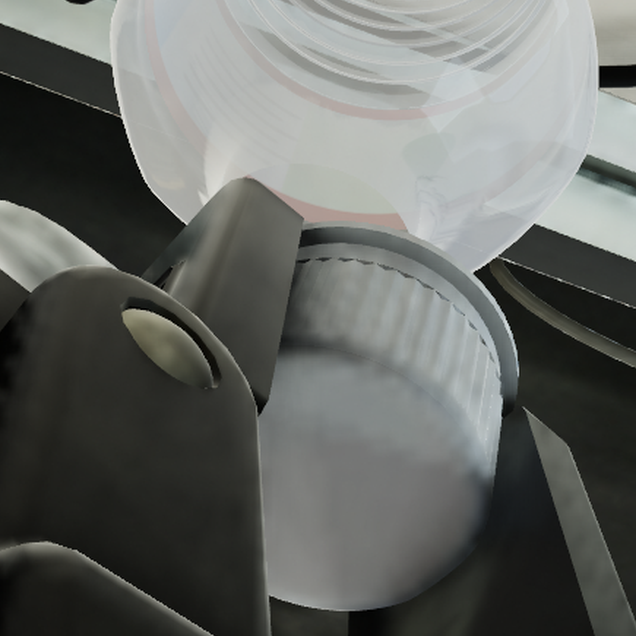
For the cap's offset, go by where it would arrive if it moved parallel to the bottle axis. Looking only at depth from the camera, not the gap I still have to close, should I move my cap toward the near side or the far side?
Toward the far side.

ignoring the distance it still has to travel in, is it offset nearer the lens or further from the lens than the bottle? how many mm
nearer the lens, 4.4 mm

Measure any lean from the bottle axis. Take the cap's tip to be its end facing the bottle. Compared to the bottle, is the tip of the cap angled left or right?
Right.

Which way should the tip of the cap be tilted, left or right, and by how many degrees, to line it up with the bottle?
Left, 5.0 degrees

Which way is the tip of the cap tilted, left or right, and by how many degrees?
Right, 5.0 degrees

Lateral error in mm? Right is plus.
6.6 mm
